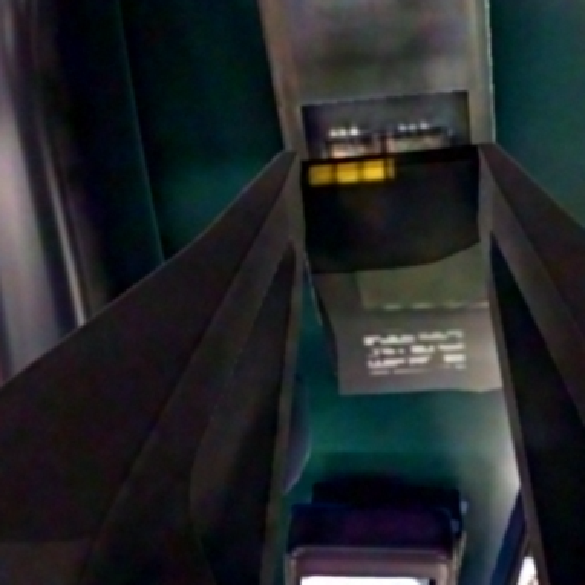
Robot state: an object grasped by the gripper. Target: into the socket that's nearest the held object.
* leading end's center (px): [401, 259]
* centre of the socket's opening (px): [396, 205]
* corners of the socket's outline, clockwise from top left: [298, 104], [468, 88], [482, 294], [333, 305]
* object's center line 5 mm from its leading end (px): [402, 279]
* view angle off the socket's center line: 36 degrees
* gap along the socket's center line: 23.9 mm
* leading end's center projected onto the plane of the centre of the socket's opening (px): [398, 187]
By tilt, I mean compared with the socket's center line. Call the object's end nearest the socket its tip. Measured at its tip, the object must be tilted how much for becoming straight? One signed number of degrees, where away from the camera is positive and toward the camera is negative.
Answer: +6°
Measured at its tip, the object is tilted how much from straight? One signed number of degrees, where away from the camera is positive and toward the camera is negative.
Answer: -6°
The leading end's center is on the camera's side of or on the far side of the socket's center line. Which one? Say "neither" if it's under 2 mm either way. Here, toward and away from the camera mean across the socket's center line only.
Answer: camera's side
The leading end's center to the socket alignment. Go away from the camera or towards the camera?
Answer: away
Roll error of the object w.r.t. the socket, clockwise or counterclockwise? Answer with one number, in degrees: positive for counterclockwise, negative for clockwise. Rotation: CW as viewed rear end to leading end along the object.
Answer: 1
